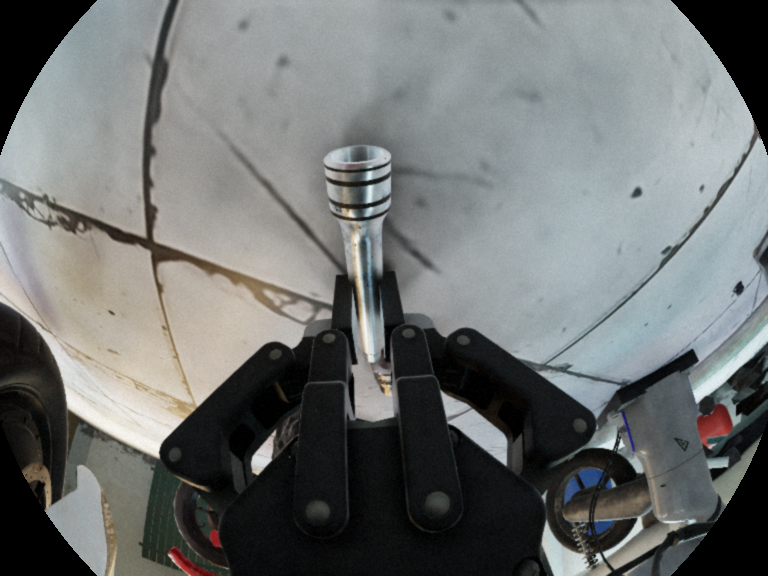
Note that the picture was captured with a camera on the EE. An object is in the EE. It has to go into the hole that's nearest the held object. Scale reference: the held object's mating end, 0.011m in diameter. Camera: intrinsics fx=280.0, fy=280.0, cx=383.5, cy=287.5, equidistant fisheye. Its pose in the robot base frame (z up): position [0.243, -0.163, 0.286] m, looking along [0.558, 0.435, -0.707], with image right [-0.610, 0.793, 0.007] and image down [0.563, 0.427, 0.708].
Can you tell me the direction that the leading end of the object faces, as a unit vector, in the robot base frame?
[0.78, 0.62, 0.00]
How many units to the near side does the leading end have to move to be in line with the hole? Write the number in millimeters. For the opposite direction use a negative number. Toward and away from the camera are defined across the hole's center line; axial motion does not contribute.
3.1
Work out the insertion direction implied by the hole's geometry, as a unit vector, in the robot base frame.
[0.73, 0.68, 0.00]
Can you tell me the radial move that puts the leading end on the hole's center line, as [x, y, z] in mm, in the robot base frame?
[-6.2, 6.7, 1.5]
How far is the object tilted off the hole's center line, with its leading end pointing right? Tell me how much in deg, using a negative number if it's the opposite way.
-5
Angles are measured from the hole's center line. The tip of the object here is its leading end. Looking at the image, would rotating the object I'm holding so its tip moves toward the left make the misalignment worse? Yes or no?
Yes
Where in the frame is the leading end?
(372, 354)
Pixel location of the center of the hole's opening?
(387, 360)
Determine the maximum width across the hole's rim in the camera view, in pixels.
20
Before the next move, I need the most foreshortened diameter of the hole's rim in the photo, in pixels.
17
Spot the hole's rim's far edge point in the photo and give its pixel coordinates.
(385, 352)
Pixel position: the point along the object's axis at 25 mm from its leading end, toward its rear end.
(370, 331)
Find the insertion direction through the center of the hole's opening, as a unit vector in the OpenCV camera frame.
[0.10, 0.70, 0.71]
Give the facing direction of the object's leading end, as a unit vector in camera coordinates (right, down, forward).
[0.01, 0.71, 0.71]
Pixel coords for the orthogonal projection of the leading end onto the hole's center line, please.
(386, 356)
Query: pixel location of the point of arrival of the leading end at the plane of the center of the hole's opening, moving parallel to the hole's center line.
(373, 359)
